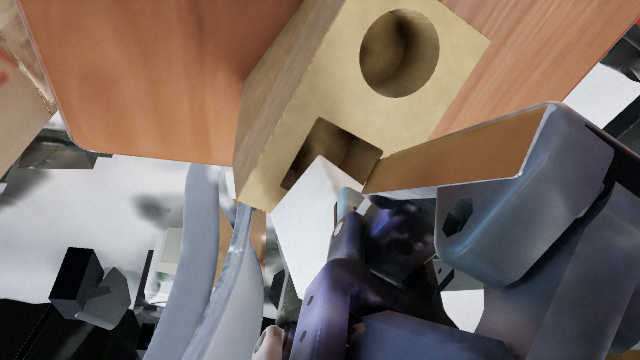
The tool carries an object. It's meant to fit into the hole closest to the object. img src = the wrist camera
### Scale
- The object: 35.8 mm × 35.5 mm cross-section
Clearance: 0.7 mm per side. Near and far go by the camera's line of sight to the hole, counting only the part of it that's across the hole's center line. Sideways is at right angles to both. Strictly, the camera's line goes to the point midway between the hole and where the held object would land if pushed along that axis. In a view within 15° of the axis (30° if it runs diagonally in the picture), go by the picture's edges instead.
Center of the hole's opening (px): (332, 168)
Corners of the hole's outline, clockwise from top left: (318, 115), (384, 151), (344, 215), (278, 186)
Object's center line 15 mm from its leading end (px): (330, 221)
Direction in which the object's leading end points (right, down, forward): [-0.18, -0.42, 0.89]
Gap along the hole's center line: 9 mm
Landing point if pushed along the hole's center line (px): (319, 195)
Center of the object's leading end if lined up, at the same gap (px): (337, 176)
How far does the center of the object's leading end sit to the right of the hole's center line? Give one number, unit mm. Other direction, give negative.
-12
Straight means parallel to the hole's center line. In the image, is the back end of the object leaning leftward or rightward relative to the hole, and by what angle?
Leftward, 3°
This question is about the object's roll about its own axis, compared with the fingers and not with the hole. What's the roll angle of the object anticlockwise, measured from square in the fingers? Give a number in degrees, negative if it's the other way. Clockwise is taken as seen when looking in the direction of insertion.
-8
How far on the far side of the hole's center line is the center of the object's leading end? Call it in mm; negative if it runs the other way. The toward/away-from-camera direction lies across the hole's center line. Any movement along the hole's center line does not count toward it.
9
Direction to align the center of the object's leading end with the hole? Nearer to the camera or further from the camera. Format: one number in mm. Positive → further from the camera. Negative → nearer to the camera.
-9
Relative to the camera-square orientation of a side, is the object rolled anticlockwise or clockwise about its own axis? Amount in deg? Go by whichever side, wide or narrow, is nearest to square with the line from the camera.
Anticlockwise, 31 degrees
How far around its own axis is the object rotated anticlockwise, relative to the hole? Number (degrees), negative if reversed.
-9
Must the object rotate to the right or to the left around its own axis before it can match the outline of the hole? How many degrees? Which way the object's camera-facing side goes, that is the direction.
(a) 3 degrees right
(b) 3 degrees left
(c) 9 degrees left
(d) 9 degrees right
c
